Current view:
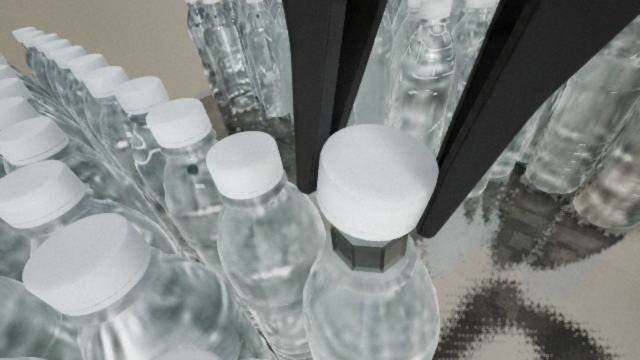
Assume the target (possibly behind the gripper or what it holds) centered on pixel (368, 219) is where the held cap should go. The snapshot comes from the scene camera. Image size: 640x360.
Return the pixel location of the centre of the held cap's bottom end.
[368, 196]
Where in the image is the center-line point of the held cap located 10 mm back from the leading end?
[376, 169]
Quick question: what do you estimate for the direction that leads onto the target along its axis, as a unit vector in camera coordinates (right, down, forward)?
[0.11, 0.74, 0.66]
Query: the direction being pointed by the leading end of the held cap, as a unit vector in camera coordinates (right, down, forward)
[-0.05, 0.68, 0.73]
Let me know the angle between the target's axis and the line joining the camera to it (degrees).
40
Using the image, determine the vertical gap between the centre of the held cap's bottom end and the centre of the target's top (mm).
8.8
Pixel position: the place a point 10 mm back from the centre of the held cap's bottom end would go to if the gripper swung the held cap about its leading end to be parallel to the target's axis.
[369, 167]
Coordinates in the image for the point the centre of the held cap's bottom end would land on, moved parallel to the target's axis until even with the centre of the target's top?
[368, 217]
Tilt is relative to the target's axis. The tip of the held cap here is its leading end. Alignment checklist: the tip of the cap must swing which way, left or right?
right
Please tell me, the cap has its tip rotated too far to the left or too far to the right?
Too far to the left.
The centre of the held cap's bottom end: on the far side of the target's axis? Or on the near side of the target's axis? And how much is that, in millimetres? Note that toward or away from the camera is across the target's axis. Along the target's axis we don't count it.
0.6 mm to the far side
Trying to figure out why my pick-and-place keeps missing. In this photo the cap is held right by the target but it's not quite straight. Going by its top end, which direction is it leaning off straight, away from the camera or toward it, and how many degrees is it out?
Toward the camera, 4°
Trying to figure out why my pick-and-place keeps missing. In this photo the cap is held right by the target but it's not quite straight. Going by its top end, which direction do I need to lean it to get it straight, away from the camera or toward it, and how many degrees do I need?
Away from the camera, 4°
